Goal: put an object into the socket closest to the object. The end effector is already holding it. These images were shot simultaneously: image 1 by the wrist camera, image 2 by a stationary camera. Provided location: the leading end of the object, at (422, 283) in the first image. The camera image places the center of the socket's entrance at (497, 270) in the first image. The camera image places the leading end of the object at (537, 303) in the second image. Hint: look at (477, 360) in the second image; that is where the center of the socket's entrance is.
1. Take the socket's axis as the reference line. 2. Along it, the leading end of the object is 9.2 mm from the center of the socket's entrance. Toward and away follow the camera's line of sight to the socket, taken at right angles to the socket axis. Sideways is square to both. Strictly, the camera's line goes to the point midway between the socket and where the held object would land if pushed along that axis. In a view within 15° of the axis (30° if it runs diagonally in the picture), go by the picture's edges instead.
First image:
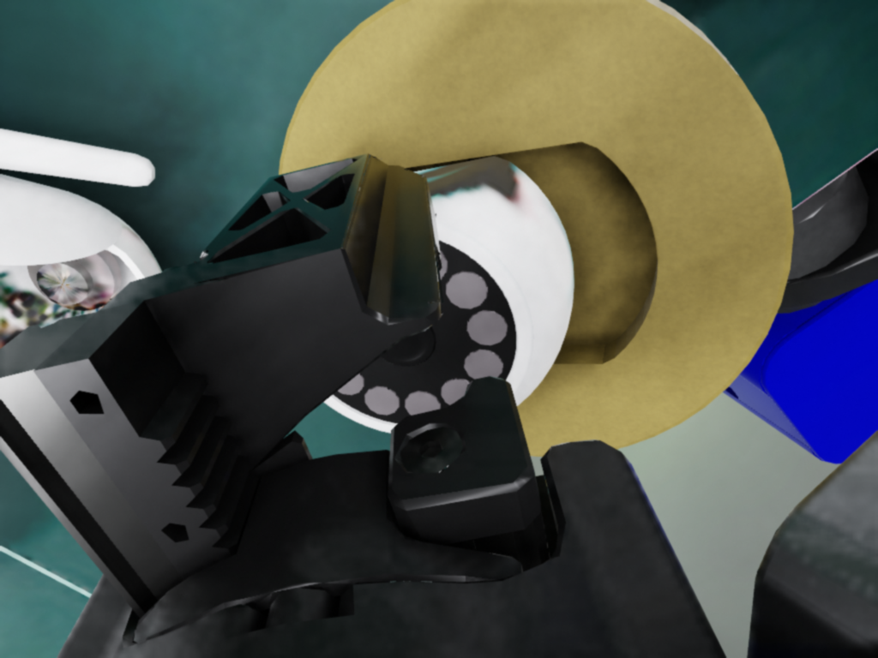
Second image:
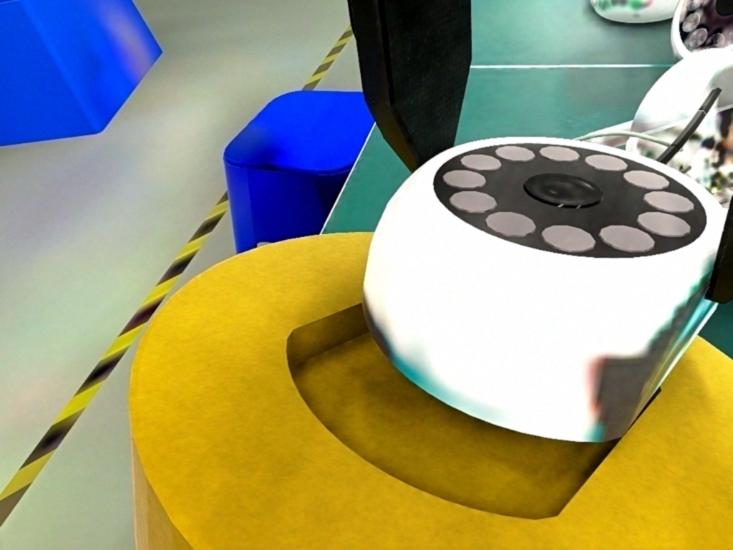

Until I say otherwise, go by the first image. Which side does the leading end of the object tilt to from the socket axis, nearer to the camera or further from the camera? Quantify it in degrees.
Further, 7°
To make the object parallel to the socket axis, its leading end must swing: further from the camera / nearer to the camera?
Nearer
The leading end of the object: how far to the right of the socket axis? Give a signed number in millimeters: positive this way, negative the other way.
-15
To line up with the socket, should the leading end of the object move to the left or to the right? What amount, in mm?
Right, 15 mm
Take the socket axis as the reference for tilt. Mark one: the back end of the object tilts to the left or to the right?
right
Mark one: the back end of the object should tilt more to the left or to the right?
left
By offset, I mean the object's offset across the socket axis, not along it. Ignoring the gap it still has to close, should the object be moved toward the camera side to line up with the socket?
Yes
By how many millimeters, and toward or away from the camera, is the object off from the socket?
11 mm away from the camera.
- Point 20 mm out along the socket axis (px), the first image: (478, 305)
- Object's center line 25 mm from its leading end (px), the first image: (405, 330)
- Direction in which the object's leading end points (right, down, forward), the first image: [0.14, -0.51, 0.85]
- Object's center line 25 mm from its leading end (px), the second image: (559, 207)
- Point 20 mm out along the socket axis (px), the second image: (501, 279)
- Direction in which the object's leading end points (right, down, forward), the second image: [-0.01, 0.83, 0.56]
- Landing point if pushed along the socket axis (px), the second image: (526, 336)
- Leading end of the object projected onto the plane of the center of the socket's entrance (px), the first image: (433, 269)
